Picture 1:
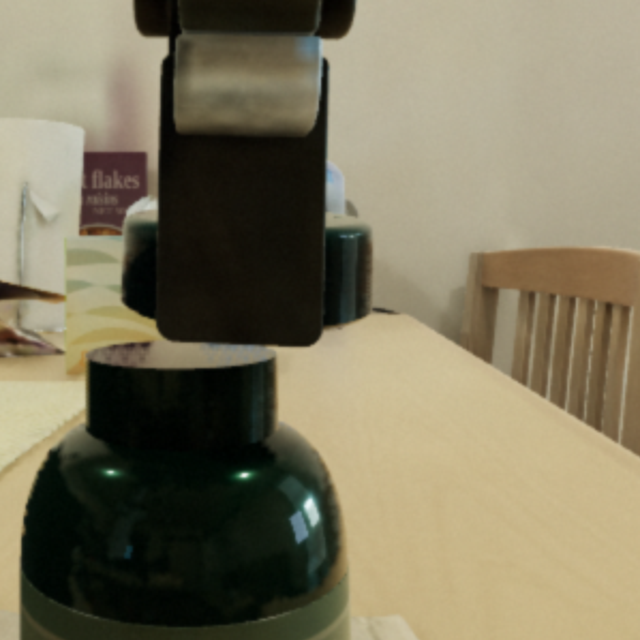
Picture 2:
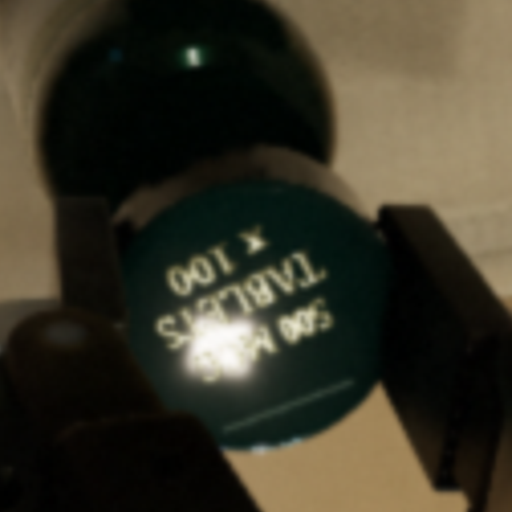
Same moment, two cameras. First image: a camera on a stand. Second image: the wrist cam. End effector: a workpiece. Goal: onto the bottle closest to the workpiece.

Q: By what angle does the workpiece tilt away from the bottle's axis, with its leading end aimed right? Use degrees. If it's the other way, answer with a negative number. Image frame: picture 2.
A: 7
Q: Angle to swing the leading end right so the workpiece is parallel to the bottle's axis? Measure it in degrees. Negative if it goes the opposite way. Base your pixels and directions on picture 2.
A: -7
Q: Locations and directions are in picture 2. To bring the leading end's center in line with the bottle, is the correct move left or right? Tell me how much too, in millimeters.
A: 1.0 mm left
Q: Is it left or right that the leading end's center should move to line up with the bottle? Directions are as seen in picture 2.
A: Left
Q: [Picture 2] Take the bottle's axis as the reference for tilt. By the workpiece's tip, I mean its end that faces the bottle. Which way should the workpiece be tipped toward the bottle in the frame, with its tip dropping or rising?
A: dropping
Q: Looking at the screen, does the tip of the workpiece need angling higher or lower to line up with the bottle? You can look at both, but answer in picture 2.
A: Lower
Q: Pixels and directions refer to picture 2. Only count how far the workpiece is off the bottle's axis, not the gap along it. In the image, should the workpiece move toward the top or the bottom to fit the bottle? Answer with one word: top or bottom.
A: top
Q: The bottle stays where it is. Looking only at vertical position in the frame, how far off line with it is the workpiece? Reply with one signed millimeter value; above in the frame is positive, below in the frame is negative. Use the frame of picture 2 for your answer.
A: -10.4 mm
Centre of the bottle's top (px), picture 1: (180, 352)
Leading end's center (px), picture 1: (244, 303)
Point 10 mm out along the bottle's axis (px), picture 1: (179, 289)
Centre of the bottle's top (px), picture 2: (222, 189)
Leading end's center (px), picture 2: (238, 278)
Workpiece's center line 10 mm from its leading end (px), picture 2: (248, 312)
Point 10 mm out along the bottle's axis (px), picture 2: (239, 215)
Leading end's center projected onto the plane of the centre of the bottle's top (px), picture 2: (225, 257)
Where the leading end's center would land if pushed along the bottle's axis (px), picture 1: (245, 351)
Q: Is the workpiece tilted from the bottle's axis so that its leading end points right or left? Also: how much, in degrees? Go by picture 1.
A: 2 degrees left
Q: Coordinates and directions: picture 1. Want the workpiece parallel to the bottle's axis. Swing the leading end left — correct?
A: No
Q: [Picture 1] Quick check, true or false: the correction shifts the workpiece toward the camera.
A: True
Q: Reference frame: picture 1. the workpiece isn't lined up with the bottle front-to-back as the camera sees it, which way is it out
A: back, away from the camera
